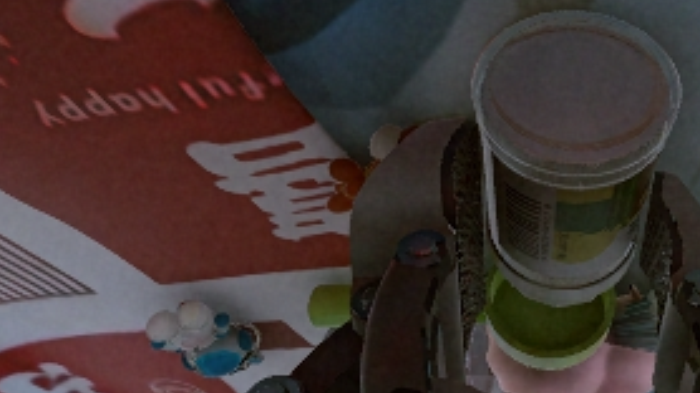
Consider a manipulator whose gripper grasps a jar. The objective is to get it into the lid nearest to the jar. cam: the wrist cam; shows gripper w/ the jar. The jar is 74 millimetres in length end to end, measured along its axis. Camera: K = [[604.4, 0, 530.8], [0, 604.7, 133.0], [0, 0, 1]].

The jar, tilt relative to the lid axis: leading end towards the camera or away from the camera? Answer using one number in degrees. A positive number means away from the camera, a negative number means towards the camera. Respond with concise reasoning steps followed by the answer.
Leading end at [559, 247]
50 mm back along its center line: [569, 148]
If it were straight, that would be at [570, 131]
The difference has a component of 15.6 px towards the camera
At about 3.07 px/mm, that's 15.6 / 3.07 = 5.1 mm
Its rear end leans asin(5.1 / 50) = 6° that way, so its leading end points away from the camera
Answer: 6
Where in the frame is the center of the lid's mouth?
[549, 293]
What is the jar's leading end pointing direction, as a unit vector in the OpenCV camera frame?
[-0.01, 0.61, 0.79]
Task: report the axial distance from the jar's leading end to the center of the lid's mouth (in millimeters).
23.9
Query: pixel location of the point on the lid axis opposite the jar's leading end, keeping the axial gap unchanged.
[552, 253]
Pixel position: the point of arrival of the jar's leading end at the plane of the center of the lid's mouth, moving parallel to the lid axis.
[555, 287]
